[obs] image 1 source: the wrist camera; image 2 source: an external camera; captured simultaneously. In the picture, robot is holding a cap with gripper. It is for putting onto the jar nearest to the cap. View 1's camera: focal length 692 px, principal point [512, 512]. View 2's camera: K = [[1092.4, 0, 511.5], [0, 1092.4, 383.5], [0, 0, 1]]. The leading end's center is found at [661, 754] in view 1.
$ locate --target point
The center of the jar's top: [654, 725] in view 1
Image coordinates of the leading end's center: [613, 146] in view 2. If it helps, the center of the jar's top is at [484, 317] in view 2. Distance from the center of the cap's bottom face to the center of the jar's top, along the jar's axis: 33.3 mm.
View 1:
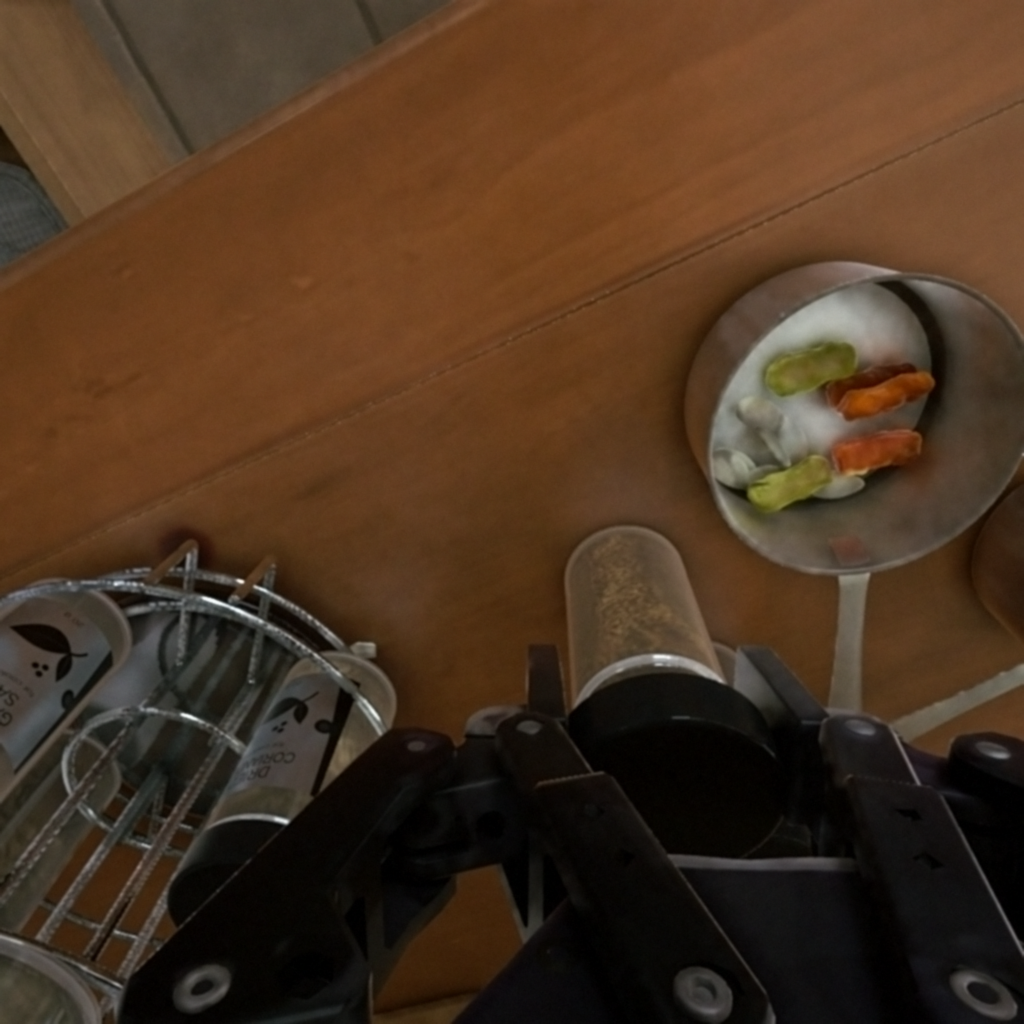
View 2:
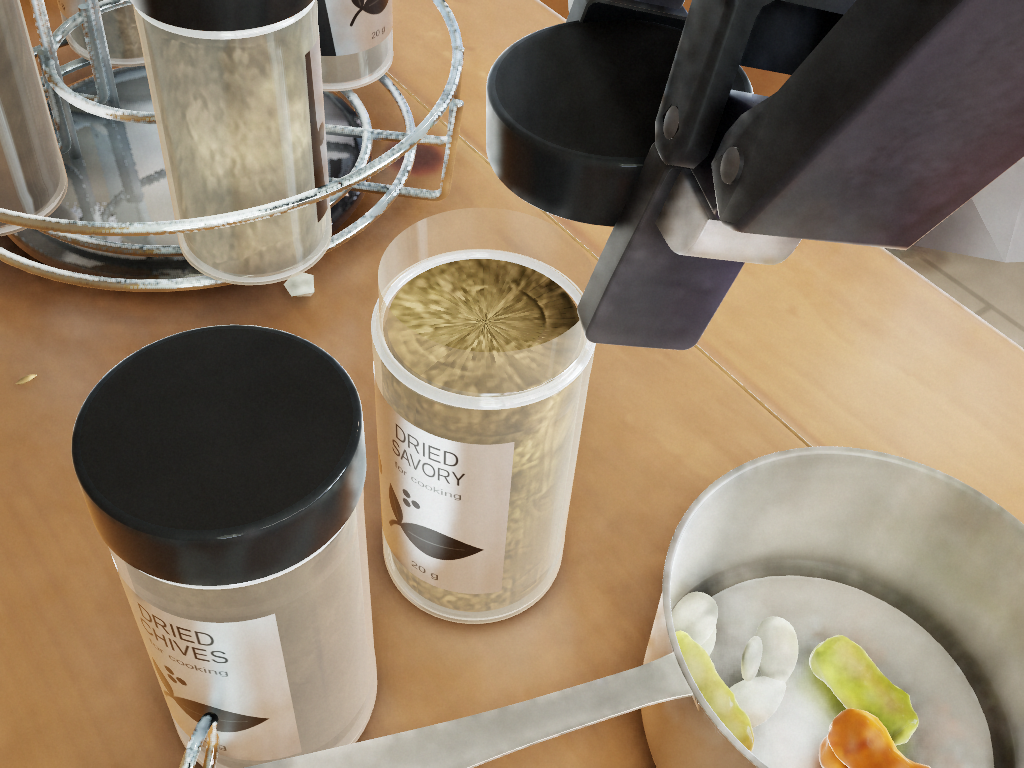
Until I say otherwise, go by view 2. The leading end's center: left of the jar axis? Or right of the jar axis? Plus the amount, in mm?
right, 20.3 mm
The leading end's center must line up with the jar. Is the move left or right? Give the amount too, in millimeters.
left, 20.3 mm
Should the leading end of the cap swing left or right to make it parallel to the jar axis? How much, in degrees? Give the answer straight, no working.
left, 2.5°
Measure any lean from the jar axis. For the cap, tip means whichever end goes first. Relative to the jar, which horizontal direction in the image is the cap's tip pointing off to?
Right
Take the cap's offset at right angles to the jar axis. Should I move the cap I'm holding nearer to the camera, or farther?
I should move it nearer.
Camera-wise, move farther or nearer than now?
Nearer
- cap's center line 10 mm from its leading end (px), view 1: [668, 793]
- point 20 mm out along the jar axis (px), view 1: [666, 784]
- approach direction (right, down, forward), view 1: [0.04, -0.43, 0.90]
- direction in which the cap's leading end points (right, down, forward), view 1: [0.04, -0.47, 0.88]
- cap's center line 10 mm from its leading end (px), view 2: [618, 97]
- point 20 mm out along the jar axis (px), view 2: [489, 235]
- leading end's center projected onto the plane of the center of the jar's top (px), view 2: [593, 288]
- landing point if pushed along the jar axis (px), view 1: [640, 655]
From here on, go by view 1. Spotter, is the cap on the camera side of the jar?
Yes
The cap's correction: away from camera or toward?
Away from the camera.
